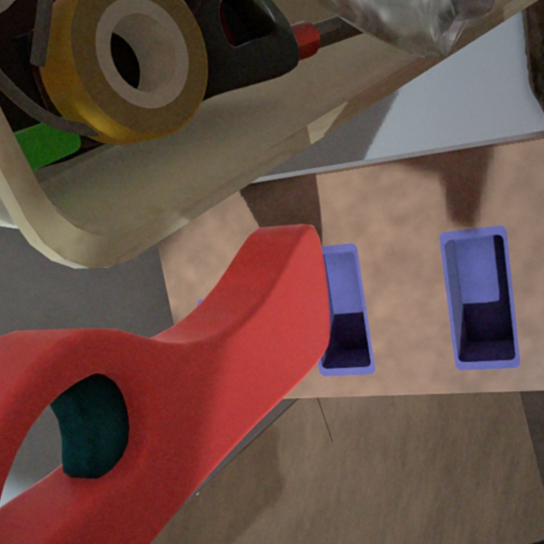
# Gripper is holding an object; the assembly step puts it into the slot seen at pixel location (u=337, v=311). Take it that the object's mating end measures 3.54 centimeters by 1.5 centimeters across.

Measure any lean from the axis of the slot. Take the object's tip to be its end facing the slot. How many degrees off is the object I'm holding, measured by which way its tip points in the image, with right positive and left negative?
-2°
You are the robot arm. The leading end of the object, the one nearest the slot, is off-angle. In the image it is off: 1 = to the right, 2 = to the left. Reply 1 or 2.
2
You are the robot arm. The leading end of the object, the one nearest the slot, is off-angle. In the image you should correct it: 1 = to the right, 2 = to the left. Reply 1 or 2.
1
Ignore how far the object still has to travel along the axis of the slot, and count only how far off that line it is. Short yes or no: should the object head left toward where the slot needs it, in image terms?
No
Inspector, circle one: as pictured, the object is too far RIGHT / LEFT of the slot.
Left
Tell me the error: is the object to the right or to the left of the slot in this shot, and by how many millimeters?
To the left, 2.8 millimeters
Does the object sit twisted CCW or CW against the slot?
It sits twisted 3° CW.
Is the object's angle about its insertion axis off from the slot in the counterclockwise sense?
No.
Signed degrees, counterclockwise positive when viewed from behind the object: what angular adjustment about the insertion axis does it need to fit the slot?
+3
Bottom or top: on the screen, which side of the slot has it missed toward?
top
